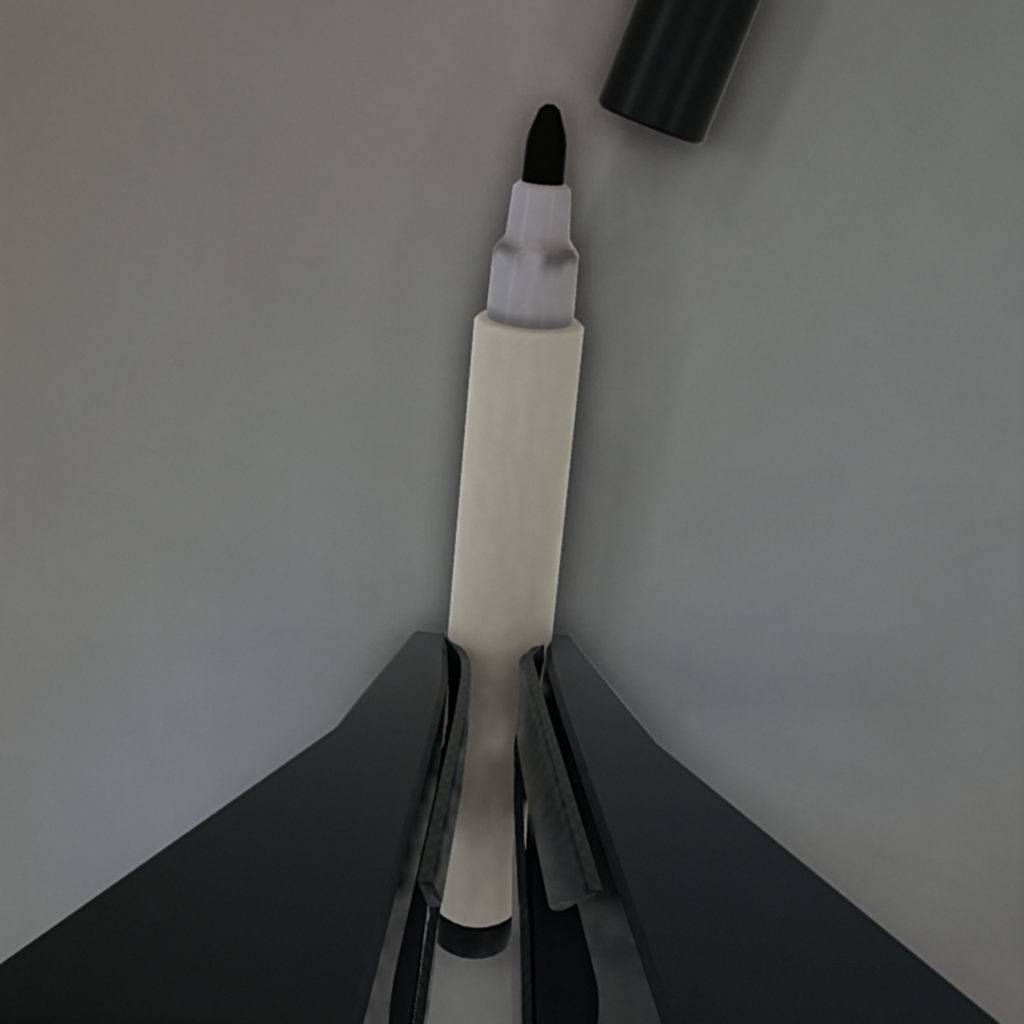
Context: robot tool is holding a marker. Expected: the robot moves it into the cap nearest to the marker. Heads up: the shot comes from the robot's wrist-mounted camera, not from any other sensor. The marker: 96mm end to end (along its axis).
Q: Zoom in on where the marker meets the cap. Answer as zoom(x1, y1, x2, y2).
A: zoom(400, 0, 910, 510)
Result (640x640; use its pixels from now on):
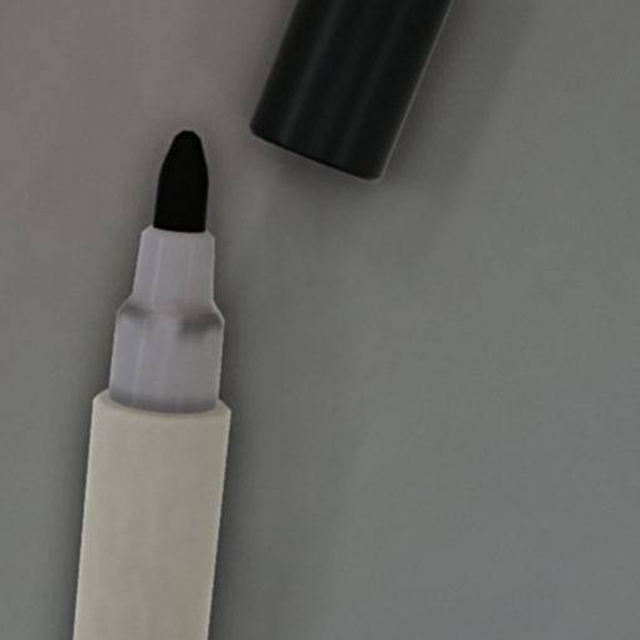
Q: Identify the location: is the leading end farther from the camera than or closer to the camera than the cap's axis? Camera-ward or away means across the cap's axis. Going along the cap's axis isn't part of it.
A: closer
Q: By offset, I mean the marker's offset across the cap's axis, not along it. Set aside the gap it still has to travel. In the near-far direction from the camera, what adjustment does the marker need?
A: Move it farther from the camera.
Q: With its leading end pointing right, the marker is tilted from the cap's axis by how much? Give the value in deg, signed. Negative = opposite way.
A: -15
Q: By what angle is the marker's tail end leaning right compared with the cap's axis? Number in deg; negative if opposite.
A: 15
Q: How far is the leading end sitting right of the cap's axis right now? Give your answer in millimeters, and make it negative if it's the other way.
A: -9.3
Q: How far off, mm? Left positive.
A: 9.3 mm
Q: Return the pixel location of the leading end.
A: (188, 130)
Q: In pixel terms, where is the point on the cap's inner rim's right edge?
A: (368, 178)
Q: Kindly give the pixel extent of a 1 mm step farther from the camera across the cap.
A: 0.7
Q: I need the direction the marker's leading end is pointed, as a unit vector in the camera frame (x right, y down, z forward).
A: [0.09, -0.92, -0.38]
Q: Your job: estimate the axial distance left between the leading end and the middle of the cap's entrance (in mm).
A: 1.3 mm
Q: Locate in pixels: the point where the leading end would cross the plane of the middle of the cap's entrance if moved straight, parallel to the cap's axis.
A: (194, 112)
